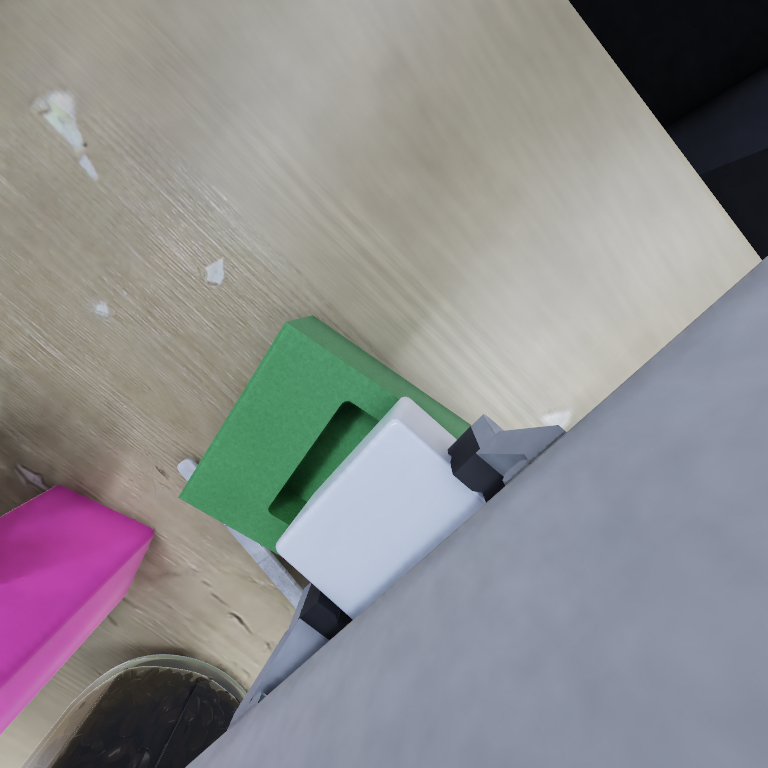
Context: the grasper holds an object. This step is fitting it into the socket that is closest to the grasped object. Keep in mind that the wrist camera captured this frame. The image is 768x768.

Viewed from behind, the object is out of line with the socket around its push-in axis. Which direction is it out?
Clockwise
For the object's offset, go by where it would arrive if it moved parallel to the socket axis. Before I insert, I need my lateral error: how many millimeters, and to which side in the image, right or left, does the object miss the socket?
16.9 mm, right
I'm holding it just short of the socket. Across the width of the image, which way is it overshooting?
To the right.
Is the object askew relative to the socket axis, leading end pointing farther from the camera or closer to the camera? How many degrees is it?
Farther, 5°
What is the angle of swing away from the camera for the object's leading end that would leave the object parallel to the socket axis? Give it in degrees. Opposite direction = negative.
-5
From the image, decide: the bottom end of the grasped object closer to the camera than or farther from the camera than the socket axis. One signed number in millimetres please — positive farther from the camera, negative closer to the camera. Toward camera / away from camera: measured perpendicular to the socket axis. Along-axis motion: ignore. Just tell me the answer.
-3.6
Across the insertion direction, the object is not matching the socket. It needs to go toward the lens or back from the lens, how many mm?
Back from the lens, 3.6 mm.
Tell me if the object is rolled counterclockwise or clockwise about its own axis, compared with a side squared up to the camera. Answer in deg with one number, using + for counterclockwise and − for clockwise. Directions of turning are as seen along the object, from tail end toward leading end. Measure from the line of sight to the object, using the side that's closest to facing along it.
-34
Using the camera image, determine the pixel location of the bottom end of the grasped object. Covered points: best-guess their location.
(411, 499)
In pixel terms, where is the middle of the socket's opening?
(366, 496)
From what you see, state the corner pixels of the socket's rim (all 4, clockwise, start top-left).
(345, 398), (471, 482), (384, 580), (265, 511)
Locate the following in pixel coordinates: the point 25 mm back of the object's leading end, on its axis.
(405, 544)
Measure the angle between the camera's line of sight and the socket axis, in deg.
34°
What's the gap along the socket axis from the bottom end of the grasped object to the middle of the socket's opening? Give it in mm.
6.2 mm
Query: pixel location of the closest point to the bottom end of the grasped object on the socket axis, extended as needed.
(365, 507)
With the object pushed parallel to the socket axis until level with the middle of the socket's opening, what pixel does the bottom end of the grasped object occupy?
(410, 489)
